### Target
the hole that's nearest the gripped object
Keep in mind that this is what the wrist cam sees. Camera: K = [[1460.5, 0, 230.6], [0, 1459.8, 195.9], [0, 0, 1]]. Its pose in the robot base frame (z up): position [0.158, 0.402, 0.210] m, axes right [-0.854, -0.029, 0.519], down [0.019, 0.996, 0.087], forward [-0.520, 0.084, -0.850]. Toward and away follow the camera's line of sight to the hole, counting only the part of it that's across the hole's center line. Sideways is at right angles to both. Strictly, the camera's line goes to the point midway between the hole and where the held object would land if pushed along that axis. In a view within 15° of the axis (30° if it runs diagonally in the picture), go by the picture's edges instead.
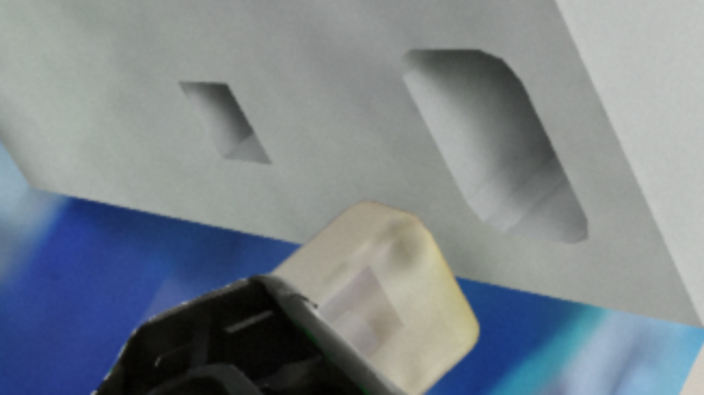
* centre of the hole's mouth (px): [492, 146]
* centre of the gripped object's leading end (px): [427, 260]
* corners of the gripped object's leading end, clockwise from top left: [360, 186], [427, 207], [496, 336], [428, 308]
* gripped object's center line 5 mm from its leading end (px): [385, 298]
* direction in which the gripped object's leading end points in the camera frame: [0.73, -0.61, 0.29]
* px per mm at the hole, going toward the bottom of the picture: 12.4
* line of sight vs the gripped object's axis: 69°
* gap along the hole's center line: 7.1 mm
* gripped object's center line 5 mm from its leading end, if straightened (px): [387, 297]
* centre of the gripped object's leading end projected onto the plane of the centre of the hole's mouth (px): [482, 210]
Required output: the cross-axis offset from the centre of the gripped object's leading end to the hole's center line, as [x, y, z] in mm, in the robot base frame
[4.1, -5.8, 5.5]
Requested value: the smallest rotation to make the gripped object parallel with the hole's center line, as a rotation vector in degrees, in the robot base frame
[3, -4, -2]
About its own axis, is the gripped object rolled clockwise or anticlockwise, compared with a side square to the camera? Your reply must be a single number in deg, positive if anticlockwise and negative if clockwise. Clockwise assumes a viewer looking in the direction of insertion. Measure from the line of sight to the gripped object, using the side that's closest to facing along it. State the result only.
-34
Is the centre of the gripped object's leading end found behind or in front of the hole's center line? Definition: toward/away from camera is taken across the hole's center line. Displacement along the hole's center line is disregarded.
behind
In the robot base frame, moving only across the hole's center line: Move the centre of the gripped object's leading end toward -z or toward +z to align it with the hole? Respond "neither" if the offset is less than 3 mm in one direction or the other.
+z
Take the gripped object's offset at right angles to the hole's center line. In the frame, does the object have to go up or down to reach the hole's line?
It has to go up in the frame.
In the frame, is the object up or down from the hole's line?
It's down from the line in the frame.
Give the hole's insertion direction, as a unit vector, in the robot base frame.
[-0.82, -0.58, 0.00]
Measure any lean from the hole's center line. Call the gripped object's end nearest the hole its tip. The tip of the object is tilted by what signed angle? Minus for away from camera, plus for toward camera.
+5°
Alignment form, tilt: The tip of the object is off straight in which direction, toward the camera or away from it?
The tip is off straight by 5° toward the camera.
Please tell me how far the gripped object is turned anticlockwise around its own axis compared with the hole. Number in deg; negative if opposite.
-3
